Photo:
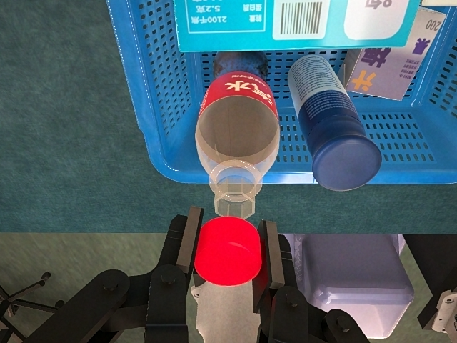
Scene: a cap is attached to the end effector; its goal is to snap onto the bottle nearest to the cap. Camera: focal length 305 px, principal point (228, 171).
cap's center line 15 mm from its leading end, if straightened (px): (226, 265)
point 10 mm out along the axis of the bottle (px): (234, 220)
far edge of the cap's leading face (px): (227, 259)
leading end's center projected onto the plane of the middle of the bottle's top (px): (230, 198)
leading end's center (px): (228, 238)
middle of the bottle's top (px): (234, 207)
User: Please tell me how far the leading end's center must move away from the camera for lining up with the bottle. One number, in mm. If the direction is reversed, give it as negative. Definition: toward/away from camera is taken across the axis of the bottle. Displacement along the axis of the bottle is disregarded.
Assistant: 7
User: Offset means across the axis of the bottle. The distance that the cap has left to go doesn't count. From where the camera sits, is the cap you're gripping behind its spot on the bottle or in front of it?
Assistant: In front
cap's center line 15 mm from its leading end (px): (227, 263)
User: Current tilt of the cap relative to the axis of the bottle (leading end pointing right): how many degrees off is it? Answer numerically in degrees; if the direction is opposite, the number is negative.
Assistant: -1
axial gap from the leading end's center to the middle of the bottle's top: 27 mm
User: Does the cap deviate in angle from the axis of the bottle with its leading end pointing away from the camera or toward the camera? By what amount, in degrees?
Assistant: away, 6°
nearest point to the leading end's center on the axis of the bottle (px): (233, 247)
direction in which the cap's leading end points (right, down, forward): [0.02, -0.54, 0.84]
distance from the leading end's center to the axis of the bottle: 7 mm
